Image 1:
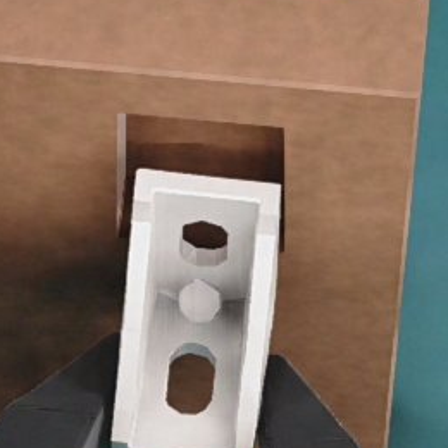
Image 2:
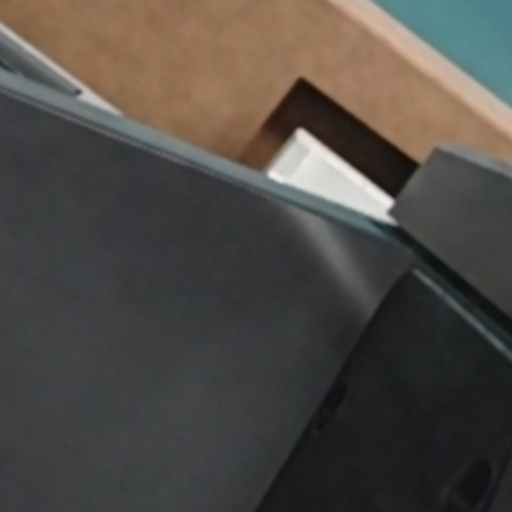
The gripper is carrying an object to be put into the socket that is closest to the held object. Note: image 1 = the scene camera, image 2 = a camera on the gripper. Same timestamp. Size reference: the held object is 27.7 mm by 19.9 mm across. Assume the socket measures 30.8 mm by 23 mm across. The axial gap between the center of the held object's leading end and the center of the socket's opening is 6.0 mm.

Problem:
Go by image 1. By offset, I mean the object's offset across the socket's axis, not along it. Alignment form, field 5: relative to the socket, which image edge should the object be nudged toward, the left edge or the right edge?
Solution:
Left edge
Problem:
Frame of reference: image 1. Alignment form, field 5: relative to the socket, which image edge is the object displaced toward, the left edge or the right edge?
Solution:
Right edge
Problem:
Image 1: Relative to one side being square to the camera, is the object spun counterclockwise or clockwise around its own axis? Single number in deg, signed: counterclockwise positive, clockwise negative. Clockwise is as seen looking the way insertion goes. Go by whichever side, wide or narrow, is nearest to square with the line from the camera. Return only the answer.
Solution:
2
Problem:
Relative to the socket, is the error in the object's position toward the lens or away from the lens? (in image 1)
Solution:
Away from the lens
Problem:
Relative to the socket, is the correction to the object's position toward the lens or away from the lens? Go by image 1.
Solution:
Toward the lens
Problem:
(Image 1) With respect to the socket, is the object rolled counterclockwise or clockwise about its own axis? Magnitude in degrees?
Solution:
2 degrees clockwise
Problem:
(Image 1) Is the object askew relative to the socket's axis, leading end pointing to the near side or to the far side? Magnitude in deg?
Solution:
1 degree to the far side
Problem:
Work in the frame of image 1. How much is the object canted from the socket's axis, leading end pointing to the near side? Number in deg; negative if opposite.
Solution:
-1
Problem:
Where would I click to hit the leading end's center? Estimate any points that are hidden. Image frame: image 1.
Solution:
[205, 233]
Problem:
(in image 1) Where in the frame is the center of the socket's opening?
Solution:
[200, 184]
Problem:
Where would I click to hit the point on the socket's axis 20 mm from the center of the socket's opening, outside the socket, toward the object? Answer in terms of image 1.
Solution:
[183, 313]
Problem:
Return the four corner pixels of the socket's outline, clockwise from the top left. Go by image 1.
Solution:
[112, 112], [289, 127], [284, 252], [117, 237]
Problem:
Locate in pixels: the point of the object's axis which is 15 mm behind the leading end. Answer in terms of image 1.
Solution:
[193, 330]
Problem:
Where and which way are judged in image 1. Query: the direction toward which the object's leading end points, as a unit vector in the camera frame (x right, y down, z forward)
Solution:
[0.10, -0.83, 0.56]
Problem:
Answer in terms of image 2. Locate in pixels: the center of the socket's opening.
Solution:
[297, 221]
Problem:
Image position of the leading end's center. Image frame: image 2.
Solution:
[290, 258]
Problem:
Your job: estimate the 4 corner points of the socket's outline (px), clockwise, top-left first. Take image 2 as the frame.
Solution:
[295, 71], [443, 180], [299, 359], [157, 260]
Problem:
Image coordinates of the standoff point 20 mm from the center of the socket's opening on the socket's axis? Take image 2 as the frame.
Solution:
[286, 276]
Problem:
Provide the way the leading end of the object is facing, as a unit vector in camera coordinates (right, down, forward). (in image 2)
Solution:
[0.03, -0.40, 0.92]
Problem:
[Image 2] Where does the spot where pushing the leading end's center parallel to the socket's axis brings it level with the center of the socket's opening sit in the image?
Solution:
[293, 243]
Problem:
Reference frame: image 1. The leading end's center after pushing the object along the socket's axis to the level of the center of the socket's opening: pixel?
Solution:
[210, 196]
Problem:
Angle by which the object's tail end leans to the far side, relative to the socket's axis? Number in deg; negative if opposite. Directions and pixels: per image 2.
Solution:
-1
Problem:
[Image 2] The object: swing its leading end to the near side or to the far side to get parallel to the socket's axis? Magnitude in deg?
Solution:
1 degree to the near side
